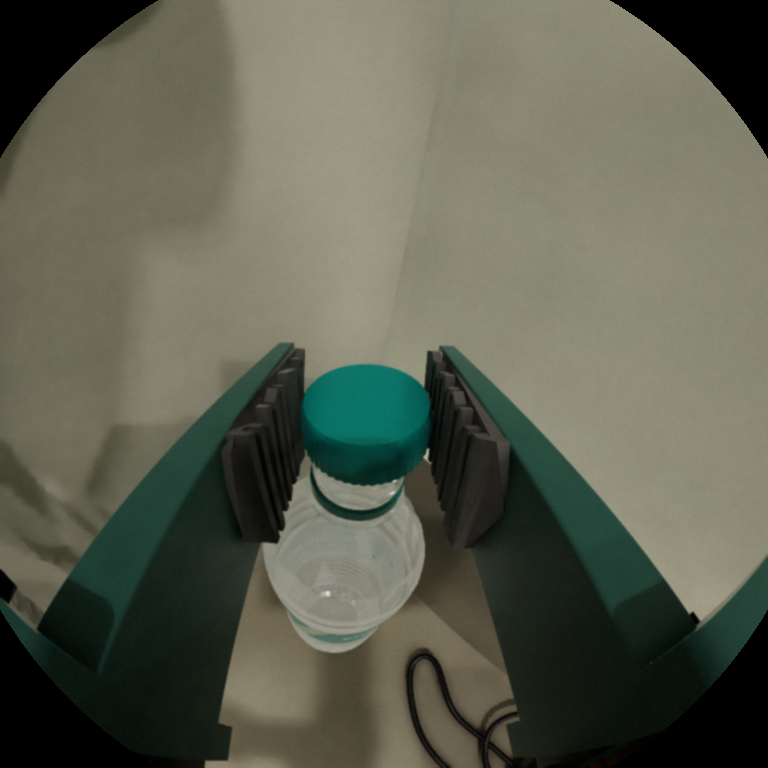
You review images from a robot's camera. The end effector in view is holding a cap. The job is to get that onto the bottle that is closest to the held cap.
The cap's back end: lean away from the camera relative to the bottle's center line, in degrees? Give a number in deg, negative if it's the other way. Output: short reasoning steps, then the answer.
If it were straight, the cap would be seen about 45° from end-on
It's seen about 44° from end-on
Its back end leans 45 - 44 = 1° toward the camera, so its leading end points away from the camera
=> -1

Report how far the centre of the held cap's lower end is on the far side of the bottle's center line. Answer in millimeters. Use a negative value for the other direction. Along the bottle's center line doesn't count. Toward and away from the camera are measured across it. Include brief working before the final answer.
Leading end at [366, 434], bottle at [361, 450]
Gap along the axis ≈ 11.1 mm
Pushed straight on, it lands at [361, 462]
Its miss has a component of 11.9 px toward the camera
Scale that way ≈ 2.62 px/mm
Offset = 11.9 / 2.62 = 4.5 mm
=> -4.5

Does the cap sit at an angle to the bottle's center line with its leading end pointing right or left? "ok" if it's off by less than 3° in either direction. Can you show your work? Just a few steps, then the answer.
Leading end at [366, 434]
10 mm back along its center line: [366, 404]
If it were straight, that would be at [371, 405]
The difference has a component of 5.2 px left
At about 4.27 px/mm, that's 5.2 / 4.27 = 1.2 mm
Its back end leans asin(1.2 / 10) = 7° that way, so its leading end points right
=> Right
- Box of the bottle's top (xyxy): [313, 418, 408, 490]
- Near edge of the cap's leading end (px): [357, 485]
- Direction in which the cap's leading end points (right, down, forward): [-0.04, 0.81, 0.59]
